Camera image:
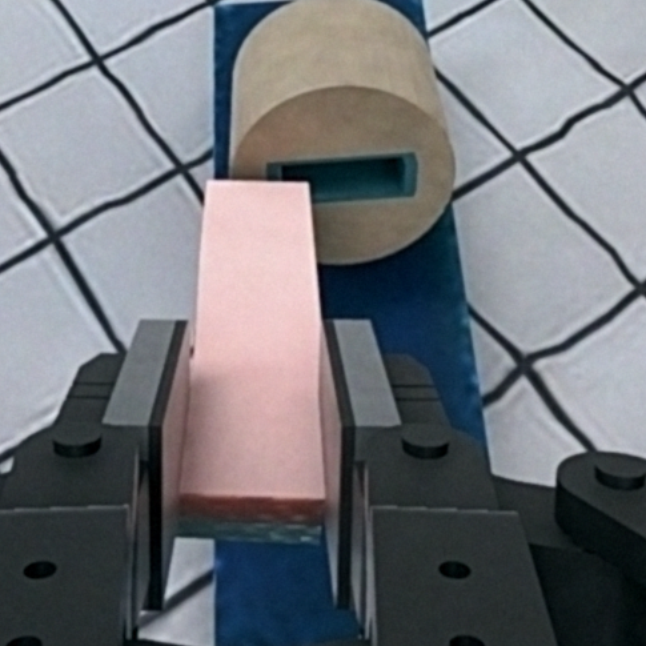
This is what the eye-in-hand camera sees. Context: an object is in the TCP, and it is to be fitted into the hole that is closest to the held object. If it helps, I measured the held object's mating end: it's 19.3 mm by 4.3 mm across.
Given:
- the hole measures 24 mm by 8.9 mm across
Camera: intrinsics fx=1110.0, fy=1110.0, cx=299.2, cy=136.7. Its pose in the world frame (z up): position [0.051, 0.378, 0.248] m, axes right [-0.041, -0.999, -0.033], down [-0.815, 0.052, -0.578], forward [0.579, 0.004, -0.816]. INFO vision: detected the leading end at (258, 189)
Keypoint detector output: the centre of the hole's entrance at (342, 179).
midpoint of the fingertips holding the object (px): (254, 405)
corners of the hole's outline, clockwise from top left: (277, 165), (405, 156), (405, 193), (281, 202)
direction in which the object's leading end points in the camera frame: [-0.02, -0.53, 0.85]
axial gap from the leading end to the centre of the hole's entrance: 0.0033 m
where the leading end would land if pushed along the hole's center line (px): (258, 178)
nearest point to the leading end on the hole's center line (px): (343, 190)
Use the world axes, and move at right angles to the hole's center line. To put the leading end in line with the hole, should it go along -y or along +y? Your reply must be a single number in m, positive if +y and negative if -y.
-0.0160
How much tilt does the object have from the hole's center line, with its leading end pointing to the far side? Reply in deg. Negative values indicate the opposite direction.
+3
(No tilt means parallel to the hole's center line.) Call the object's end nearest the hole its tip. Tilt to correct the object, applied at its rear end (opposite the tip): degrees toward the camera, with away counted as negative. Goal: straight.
-3°
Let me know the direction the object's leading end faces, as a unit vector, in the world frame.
[0.92, 0.00, -0.38]
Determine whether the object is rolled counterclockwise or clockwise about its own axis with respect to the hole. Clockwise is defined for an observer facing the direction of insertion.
clockwise
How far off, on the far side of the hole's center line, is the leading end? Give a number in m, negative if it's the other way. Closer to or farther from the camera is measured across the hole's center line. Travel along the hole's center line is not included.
-0.0013
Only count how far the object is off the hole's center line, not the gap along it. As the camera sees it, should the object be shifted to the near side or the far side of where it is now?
the far side
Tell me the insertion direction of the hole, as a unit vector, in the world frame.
[0.94, 0.00, -0.34]
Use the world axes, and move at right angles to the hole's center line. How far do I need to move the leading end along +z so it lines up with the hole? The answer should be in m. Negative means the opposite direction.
-0.0013
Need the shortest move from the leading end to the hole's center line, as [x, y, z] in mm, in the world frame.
[-0.5, -16.0, -1.3]
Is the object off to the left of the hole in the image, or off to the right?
It's off to the left.
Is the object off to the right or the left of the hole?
It's off to the left.
